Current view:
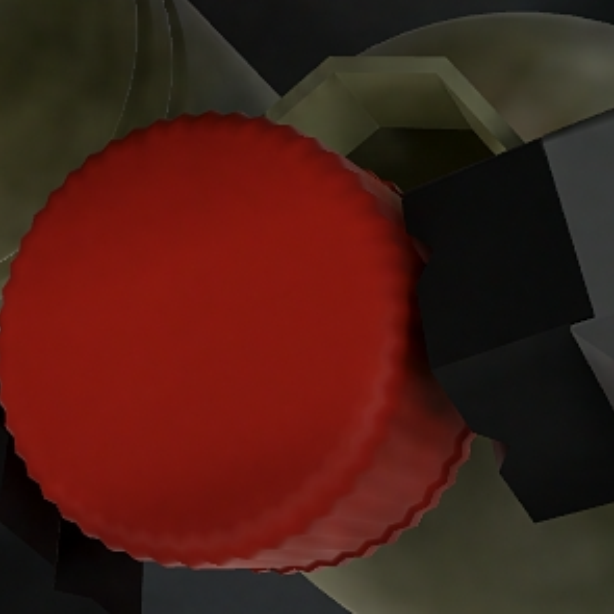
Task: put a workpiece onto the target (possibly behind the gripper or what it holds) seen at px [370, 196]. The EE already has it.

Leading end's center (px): (288, 360)
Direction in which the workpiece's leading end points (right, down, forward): [0.41, 0.23, 0.88]
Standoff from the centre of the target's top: 3.5 mm
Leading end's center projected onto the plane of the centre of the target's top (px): (302, 366)
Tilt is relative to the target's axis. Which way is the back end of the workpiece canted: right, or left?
It's canted left.
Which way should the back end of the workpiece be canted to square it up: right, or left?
It should be canted right.
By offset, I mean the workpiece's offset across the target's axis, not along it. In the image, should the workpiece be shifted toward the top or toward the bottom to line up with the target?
Toward the top
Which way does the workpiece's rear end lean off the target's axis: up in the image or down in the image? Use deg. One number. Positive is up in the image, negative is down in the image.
-1
